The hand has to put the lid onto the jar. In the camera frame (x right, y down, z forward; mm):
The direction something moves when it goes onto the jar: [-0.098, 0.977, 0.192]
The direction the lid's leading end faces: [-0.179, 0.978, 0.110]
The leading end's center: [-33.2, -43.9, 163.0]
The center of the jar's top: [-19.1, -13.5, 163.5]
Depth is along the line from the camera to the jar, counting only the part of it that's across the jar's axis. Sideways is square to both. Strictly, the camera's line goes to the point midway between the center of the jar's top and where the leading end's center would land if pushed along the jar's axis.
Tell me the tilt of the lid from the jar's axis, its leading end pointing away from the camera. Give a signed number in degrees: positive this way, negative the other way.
-4
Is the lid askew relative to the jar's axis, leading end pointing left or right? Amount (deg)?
5° left
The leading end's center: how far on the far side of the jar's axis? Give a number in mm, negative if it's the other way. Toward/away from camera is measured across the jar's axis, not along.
8.0
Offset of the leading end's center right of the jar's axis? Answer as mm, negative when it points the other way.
-16.0
